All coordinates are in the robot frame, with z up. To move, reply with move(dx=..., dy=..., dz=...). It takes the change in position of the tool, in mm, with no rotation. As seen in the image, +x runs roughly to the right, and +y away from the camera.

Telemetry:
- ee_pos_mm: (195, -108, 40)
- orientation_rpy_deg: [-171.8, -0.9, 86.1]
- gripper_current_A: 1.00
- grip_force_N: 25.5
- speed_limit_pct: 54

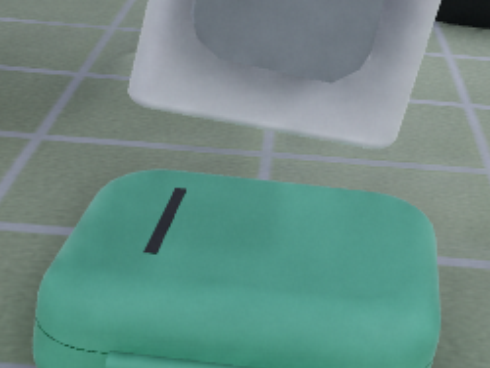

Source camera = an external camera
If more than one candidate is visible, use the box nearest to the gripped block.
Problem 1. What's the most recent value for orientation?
[-171.8, -0.9, 86.1]
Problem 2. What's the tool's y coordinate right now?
-108
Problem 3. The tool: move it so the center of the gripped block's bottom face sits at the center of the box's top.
move(dx=0, dy=0, dz=-21)
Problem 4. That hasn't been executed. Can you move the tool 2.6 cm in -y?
move(dx=0, dy=-26, dz=0)
